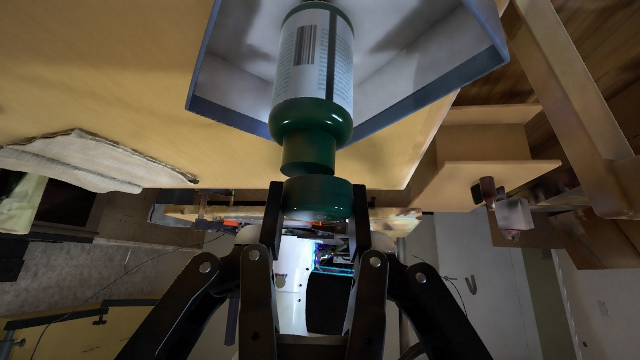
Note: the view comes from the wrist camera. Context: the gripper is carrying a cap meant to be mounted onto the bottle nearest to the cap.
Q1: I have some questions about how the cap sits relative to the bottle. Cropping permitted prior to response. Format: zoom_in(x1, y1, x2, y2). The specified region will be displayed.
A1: zoom_in(230, 120, 380, 270)
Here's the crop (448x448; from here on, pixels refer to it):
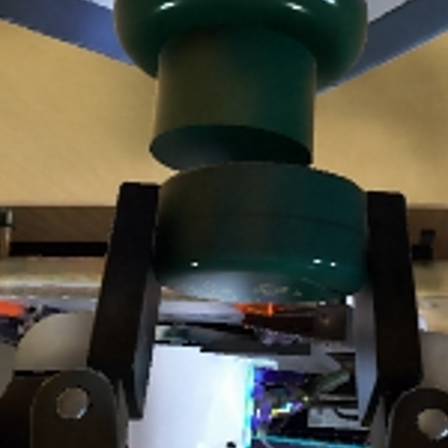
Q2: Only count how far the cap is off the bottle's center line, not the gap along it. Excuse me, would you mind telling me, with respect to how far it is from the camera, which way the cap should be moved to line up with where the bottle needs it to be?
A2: Nearer the camera
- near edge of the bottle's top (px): [231, 124]
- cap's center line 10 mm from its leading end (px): [261, 246]
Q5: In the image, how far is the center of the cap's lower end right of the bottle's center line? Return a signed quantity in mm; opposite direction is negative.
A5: 6.5
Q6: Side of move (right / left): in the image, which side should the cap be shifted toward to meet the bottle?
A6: Left
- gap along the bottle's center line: 6.4 mm
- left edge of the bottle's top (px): [148, 150]
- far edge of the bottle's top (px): [231, 182]
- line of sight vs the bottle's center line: 70°
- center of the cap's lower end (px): [263, 195]
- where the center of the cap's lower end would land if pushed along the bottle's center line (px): [264, 163]
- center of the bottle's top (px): [231, 156]
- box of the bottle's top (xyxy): [149, 124, 313, 182]
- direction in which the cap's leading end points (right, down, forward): [0.03, -0.95, 0.31]
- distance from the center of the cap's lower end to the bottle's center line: 7.1 mm
